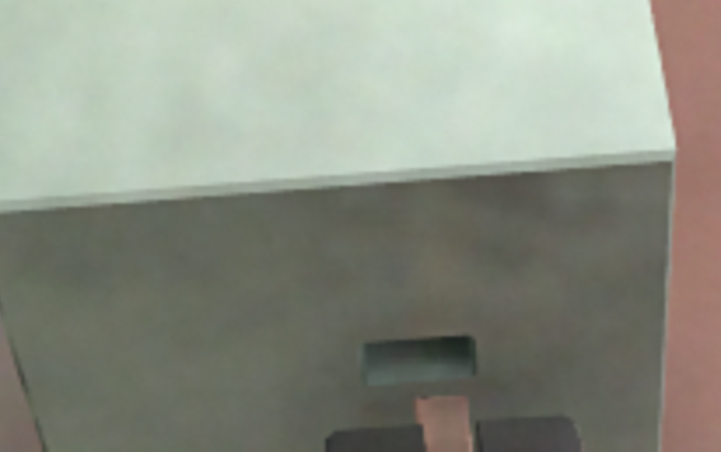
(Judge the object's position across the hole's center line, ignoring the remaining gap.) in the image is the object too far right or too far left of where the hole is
too far right
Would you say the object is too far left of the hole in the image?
No
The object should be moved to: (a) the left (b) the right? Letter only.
a
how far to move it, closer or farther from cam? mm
closer, 4 mm
